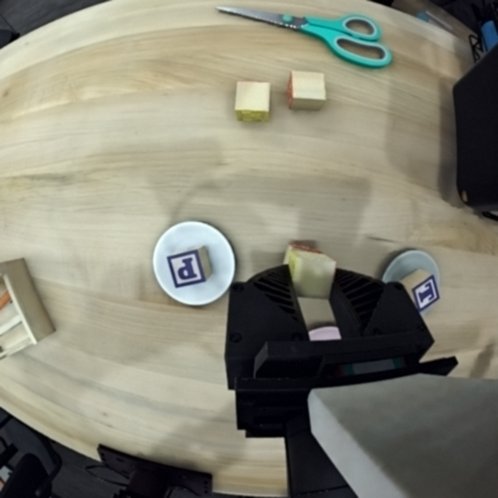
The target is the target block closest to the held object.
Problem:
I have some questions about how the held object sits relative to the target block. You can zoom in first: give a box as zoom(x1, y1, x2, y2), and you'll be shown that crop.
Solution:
zoom(250, 200, 350, 300)
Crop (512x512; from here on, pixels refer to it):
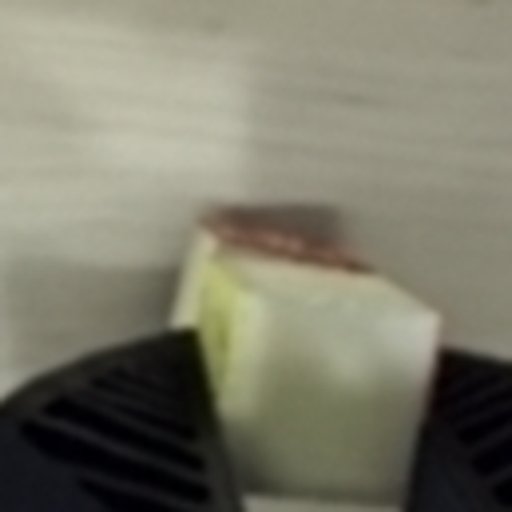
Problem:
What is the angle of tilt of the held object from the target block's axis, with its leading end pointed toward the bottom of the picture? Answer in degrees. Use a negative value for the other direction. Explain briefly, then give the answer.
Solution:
Leading end at (282, 354)
20 mm back along its center line: (312, 387)
If it were straight, that would be at (305, 382)
The difference has a component of 5.2 px toward the bottom of the picture
At about 6.73 px/mm, that's 5.2 / 6.73 = 0.8 mm
Its rear end leans asin(0.8 / 20) = 2° that way, so its leading end points toward the top of the picture
Answer: -2
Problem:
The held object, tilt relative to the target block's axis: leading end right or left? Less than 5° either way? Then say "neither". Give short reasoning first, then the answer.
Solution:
Leading end at (282, 354)
20 mm back along its center line: (312, 387)
If it were straight, that would be at (305, 382)
The difference has a component of 6.6 px right
At about 6.72 px/mm, that's 6.6 / 6.72 = 1.0 mm
Its rear end leans asin(1.0 / 20) = 3° that way, so its leading end points left
Answer: neither
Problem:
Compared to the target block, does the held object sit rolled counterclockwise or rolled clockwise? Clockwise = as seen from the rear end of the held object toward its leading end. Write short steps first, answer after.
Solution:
Across its leading end, its midline runs from (267, 440) to (297, 265)
Matched to the target block, that would run from (259, 439) to (305, 266)
So it's rolled about 5° counterclockwise
Answer: counterclockwise
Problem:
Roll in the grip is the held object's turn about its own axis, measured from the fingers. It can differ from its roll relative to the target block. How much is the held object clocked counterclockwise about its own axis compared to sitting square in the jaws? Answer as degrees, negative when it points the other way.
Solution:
-6
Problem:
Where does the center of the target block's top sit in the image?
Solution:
(277, 342)
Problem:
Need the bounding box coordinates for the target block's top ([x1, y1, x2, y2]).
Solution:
[171, 233, 382, 445]
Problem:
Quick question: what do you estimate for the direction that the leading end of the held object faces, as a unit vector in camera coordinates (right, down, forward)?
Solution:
[-0.01, -0.17, 0.99]
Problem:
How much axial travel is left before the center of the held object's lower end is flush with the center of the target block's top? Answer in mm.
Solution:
Unclear when looking along the axis: about 0 to 14 mm. A side view would settle it.
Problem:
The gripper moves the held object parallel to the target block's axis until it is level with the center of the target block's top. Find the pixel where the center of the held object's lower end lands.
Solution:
(273, 343)
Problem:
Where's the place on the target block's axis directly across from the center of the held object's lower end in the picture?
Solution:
(287, 353)
